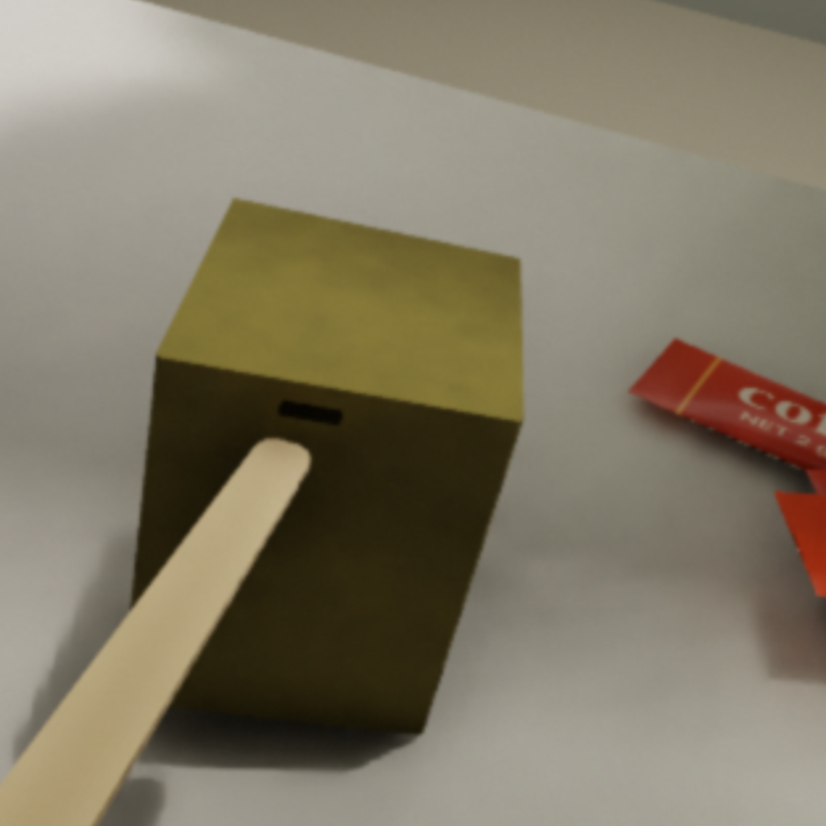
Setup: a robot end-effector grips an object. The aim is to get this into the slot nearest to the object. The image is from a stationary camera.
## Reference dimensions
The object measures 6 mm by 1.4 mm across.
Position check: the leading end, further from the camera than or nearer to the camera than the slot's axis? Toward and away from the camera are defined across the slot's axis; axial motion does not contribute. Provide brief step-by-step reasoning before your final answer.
Leading end at [288, 447], slot at [310, 412]
Gap along the axis ≈ 2.2 mm
Pushed straight in, it lands at [292, 434]
Its miss has a component of 24.9 px further from the camera
Scale that way ≈ 7.41 px/mm
Offset = 24.9 / 7.41 = 3.4 mm
So: Further
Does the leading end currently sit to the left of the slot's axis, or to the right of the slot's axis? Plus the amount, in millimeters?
Left, 1.2 mm
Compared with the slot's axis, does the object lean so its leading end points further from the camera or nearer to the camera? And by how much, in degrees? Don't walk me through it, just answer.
Further, 15°
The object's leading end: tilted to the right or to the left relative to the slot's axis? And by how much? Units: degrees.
Right, 8°
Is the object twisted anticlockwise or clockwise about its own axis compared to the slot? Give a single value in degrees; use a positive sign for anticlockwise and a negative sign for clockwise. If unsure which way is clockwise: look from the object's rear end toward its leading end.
-4
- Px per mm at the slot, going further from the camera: 7.5
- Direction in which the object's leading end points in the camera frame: [-0.02, -0.23, 0.97]
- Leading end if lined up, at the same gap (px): [306, 426]
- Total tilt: 17°
